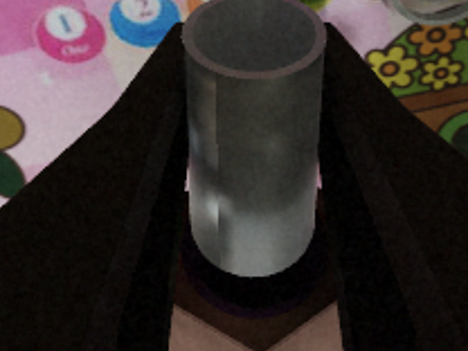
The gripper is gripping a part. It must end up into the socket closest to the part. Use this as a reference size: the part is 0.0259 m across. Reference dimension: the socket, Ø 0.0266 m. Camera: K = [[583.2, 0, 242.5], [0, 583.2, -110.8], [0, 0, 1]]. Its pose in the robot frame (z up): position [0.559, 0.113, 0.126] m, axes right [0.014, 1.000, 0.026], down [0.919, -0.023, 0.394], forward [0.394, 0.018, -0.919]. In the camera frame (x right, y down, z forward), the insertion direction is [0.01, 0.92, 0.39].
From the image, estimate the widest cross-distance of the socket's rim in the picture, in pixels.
128 px
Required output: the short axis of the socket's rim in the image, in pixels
122 px
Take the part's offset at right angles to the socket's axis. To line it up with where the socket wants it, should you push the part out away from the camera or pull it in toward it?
Pull in
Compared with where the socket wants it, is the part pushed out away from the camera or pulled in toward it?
Pushed out
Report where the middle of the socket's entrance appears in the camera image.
(254, 240)
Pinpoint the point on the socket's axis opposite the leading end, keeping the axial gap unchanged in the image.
(254, 229)
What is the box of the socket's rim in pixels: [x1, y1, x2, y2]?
[190, 185, 318, 308]
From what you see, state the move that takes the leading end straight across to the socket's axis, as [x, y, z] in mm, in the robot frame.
[0.0, 0.3, 3.1]
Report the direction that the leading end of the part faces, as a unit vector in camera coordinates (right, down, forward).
[0.00, 0.92, 0.38]
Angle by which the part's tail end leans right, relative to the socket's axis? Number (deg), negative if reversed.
0.8
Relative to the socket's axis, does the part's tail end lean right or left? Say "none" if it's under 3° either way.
none
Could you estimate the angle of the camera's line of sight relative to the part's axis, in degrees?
38.4°
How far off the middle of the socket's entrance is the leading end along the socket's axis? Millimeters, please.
3.4 mm
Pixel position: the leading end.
(252, 215)
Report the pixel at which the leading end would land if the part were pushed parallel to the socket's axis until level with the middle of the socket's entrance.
(252, 227)
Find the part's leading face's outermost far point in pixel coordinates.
(251, 165)
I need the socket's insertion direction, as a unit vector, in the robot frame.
[1.00, 0.00, 0.00]
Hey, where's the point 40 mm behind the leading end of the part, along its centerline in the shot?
(253, 61)
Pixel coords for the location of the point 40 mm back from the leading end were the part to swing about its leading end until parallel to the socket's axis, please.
(250, 63)
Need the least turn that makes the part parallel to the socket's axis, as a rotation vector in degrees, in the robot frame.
[0, 1, 1]
